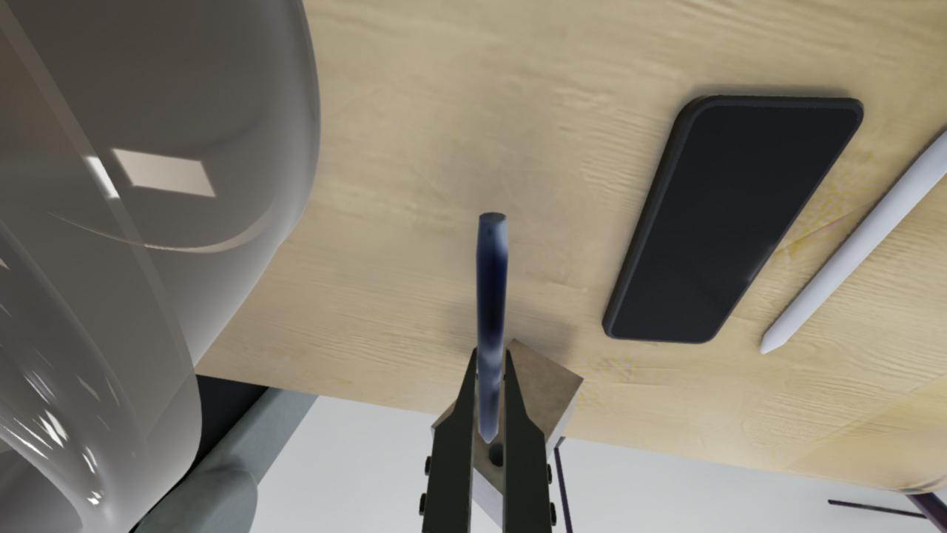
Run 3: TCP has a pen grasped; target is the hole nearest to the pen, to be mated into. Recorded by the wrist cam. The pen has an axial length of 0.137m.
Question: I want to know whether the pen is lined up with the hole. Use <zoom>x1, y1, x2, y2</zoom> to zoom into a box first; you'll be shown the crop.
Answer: <zoom>450, 390, 550, 490</zoom>
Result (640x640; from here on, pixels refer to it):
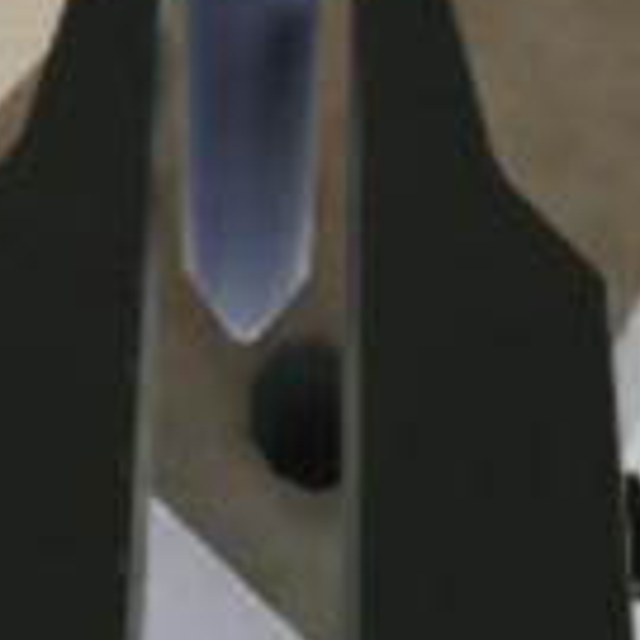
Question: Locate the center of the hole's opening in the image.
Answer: (315, 414)
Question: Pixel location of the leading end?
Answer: (244, 322)
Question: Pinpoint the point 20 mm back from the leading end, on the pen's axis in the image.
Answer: (247, 202)
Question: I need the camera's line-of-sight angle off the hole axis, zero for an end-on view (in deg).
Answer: 23
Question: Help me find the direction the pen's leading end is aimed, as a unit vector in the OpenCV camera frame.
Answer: [0.02, 0.84, 0.55]
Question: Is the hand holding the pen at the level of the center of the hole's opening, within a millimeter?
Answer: No
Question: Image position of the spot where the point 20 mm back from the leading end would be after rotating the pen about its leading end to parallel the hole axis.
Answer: (247, 204)
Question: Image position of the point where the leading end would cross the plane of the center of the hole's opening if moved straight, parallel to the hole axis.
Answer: (243, 384)
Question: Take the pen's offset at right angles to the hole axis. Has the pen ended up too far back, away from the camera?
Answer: Yes
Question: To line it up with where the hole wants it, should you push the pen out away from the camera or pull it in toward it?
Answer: Pull in
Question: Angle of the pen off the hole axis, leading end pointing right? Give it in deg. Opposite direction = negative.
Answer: 0
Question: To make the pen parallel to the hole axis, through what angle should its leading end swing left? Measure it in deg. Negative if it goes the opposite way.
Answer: 0
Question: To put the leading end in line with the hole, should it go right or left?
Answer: Right
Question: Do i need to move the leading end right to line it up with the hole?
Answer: Yes
